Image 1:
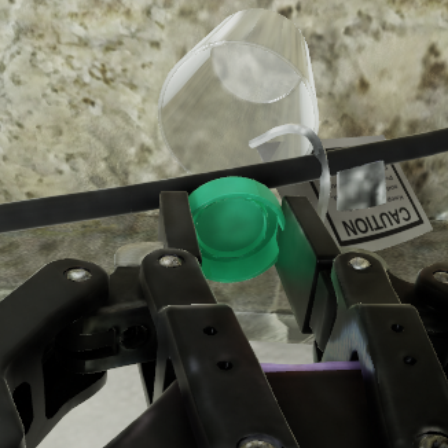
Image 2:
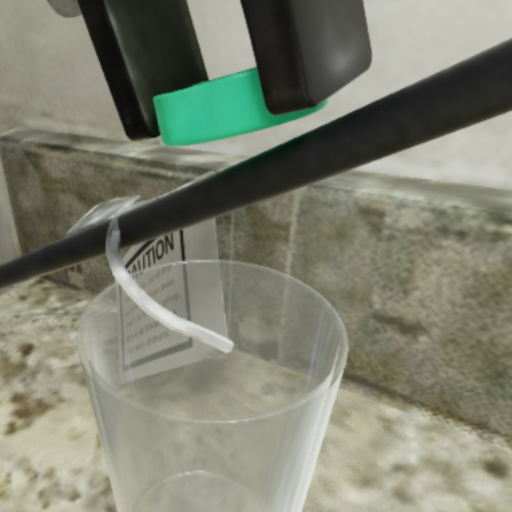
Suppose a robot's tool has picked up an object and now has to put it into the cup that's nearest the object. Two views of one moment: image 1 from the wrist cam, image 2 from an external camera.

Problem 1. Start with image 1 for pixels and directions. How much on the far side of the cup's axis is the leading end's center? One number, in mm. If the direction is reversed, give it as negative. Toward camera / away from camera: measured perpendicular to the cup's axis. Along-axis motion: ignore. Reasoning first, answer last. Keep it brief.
Image 1: leading end at (229, 221), cup at (236, 120)
Image 2: leading end at (242, 126), cup at (205, 324)
Let g be the gap along the axis, d the offset away from image 1's camera, and s the offset to the right in image 1
s ≈ 7.2 mm
In image 1 it looks 27.3 mm out along the axis: 0.38 g + 0.92 d - 0.04 s = 27.3
In image 2 it looks 37.4 mm out along the axis: 0.79 g + 0.41 d + 0.45 s = 37.4
Solving: g = 35.2 mm, d = 15.4 mm
Answer: 15.4
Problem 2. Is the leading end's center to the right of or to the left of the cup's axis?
right
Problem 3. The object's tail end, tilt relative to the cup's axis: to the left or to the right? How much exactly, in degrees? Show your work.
Leading end at (229, 221)
10 mm back along its center line: (234, 242)
If it were straight, that would be at (224, 239)
The difference has a component of 10.4 px to the right
At about 3.69 px/mm, that's 10.4 / 3.69 = 2.8 mm
Its tail end leans asin(2.8 / 10) = 16° that way, so its leading end points to the left
Answer: right, 16 degrees
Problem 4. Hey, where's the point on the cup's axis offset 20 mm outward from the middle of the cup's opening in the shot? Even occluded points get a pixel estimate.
(228, 144)
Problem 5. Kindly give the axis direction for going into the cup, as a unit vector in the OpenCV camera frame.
[0.32, -0.47, 0.82]
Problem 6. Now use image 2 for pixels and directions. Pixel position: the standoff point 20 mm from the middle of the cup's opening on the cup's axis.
(206, 237)
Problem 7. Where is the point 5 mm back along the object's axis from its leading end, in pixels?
(237, 98)
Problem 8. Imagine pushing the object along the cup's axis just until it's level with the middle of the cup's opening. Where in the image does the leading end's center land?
(235, 282)
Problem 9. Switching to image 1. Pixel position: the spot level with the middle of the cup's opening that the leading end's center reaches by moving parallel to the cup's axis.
(244, 167)
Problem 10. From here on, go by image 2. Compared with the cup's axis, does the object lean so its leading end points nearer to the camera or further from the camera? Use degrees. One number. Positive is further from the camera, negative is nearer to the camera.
-12
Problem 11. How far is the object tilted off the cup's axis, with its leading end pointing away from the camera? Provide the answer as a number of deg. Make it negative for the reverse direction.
-12
